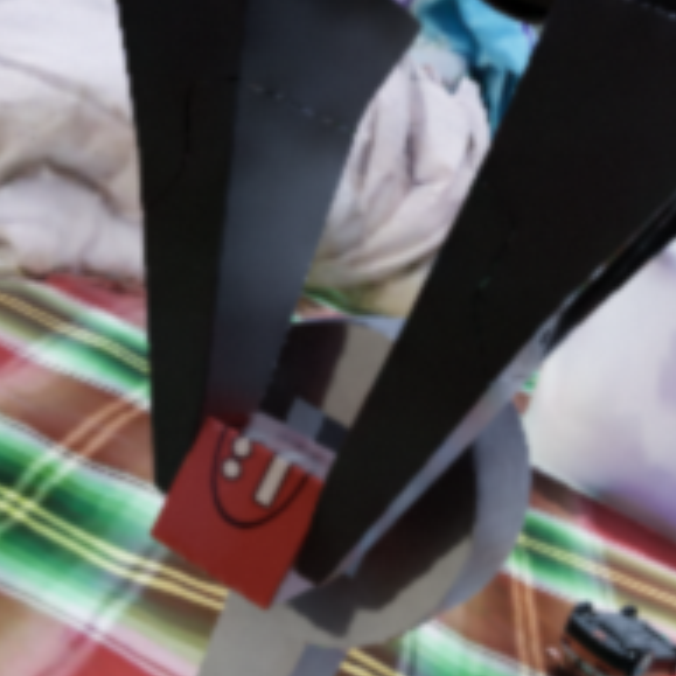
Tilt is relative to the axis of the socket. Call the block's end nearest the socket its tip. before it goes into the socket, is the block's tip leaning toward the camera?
no
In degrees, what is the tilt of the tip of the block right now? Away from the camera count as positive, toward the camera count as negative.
+12°
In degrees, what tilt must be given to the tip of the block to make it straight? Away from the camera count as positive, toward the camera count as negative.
-12°
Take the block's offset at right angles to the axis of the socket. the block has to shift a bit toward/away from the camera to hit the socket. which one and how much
toward, 3 mm
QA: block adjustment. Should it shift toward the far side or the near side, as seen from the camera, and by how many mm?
Near side, 3 mm
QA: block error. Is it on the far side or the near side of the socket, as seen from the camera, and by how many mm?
Far side, 3 mm
